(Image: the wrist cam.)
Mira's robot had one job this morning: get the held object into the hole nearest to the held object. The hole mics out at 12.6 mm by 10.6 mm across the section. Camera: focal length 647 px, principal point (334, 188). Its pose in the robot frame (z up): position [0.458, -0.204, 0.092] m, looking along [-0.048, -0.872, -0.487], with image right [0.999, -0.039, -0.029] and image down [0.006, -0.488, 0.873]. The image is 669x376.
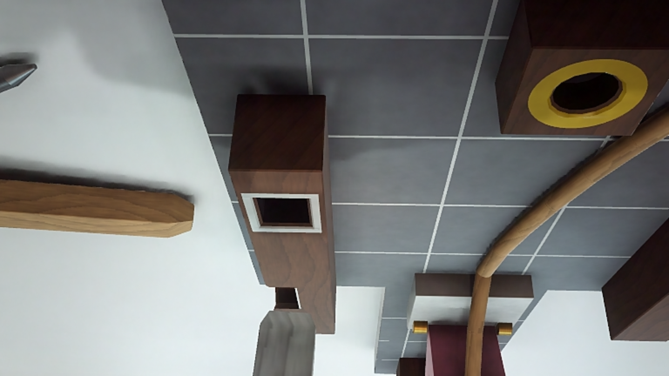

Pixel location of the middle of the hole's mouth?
(283, 214)
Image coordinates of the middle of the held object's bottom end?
(290, 324)
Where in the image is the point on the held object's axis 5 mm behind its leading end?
(287, 348)
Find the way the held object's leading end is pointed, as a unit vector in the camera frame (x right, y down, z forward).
[0.05, -0.76, 0.64]
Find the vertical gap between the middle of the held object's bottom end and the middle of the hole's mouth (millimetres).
25 mm
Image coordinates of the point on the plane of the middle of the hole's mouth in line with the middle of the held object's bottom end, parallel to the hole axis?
(297, 204)
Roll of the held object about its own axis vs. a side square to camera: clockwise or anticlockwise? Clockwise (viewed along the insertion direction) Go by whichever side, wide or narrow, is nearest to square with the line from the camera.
Anticlockwise
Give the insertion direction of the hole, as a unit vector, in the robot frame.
[0.00, 0.00, -1.00]
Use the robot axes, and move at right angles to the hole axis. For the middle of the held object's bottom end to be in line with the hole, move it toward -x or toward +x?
-x
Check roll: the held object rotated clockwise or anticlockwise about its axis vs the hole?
Clockwise
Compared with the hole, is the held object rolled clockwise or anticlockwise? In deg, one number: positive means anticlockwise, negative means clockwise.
-3
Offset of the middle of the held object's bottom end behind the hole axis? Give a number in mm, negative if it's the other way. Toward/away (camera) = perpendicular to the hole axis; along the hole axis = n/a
-5
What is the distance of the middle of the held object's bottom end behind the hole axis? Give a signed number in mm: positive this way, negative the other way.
-5
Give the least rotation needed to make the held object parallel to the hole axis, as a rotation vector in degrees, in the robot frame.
[11, 1, 0]
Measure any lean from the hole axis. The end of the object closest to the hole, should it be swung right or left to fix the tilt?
It should be swung left.
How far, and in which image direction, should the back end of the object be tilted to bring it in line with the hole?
2° to the right
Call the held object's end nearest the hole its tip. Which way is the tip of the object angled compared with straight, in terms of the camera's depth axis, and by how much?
Away from the camera, 11°
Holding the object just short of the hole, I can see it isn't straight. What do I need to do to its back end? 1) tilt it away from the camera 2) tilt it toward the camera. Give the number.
1
